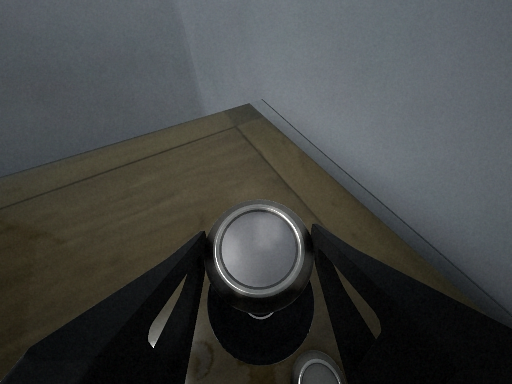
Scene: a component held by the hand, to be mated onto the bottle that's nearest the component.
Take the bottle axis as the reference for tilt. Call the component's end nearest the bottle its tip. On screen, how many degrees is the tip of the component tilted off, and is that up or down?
6°, up

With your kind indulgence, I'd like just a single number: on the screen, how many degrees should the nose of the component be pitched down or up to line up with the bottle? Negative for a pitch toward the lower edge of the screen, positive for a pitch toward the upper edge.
-6°

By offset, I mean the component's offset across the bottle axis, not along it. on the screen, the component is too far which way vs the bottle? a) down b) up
b

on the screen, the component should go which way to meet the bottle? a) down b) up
a
